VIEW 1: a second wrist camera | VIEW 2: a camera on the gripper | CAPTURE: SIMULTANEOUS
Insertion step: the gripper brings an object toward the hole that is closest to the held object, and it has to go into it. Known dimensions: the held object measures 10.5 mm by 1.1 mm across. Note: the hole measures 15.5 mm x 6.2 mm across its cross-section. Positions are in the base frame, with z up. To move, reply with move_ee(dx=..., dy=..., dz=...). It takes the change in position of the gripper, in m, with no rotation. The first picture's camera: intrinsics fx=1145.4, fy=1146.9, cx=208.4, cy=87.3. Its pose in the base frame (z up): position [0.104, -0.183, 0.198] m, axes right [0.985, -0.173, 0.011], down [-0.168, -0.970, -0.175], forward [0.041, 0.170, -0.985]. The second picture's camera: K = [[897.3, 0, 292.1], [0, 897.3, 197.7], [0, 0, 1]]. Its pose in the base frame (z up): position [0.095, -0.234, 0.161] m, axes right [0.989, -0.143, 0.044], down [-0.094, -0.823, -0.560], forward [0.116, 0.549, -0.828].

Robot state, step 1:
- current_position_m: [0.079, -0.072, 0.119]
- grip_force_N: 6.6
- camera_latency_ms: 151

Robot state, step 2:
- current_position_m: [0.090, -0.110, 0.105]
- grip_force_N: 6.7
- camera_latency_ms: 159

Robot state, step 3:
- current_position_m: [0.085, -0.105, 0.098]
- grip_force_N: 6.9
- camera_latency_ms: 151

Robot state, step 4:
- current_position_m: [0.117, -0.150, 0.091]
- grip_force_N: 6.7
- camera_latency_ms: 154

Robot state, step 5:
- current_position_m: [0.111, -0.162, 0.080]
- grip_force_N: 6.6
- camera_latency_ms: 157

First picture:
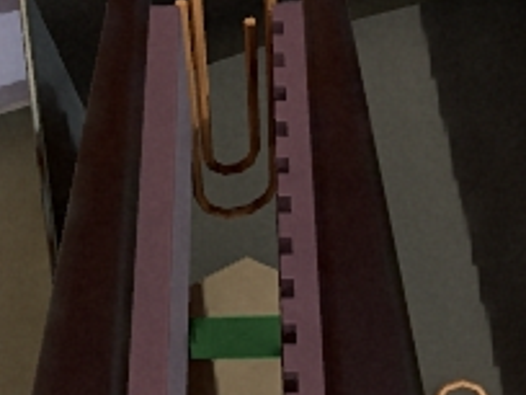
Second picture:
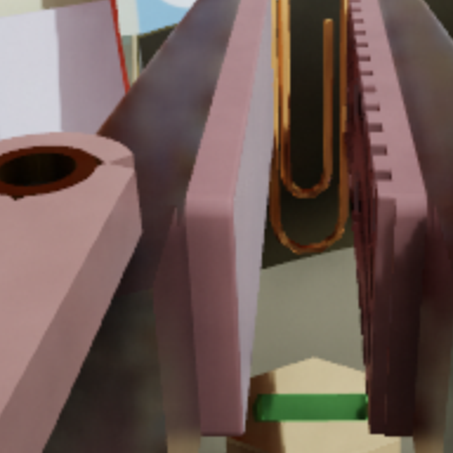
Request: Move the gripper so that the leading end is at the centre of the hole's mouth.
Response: move_ee(dx=-0.001, dy=-0.015, dz=-0.016)
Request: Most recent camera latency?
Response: 157 ms
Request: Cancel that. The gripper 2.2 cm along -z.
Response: move_ee(dx=0.000, dy=0.000, dz=-0.022)
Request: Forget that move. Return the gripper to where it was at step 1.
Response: move_ee(dx=-0.032, dy=0.090, dz=0.039)
